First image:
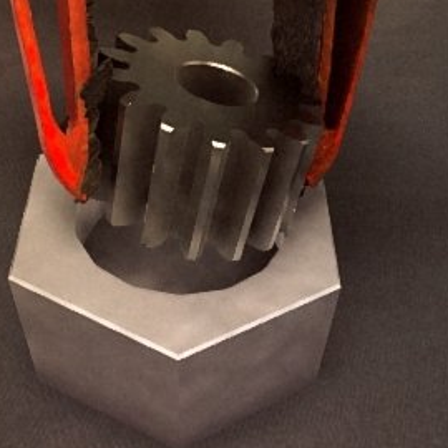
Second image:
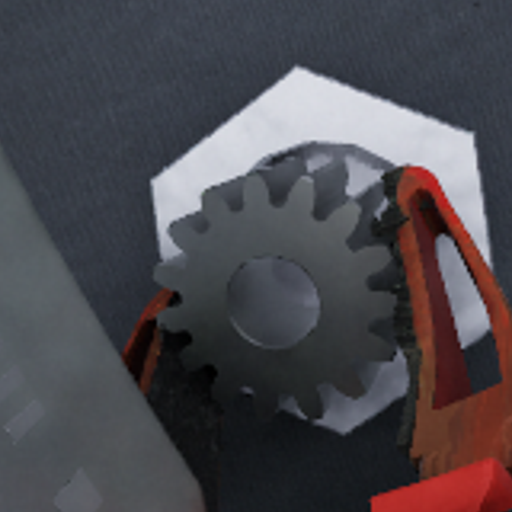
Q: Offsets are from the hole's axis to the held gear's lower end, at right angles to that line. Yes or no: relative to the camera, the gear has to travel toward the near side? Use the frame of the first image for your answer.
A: Yes
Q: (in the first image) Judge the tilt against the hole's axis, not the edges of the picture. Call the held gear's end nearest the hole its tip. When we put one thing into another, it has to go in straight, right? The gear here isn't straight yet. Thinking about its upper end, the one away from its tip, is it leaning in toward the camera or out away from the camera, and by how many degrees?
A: Out away from the camera, 5.3 degrees.
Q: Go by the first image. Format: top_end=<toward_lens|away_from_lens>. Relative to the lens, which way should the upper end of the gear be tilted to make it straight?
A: top_end=toward_lens
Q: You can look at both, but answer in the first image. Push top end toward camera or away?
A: toward
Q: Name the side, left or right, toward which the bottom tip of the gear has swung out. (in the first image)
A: left
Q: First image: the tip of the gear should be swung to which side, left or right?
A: right
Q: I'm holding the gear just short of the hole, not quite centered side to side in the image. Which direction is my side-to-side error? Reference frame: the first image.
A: Rightward.
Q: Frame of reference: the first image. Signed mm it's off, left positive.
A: -2 mm
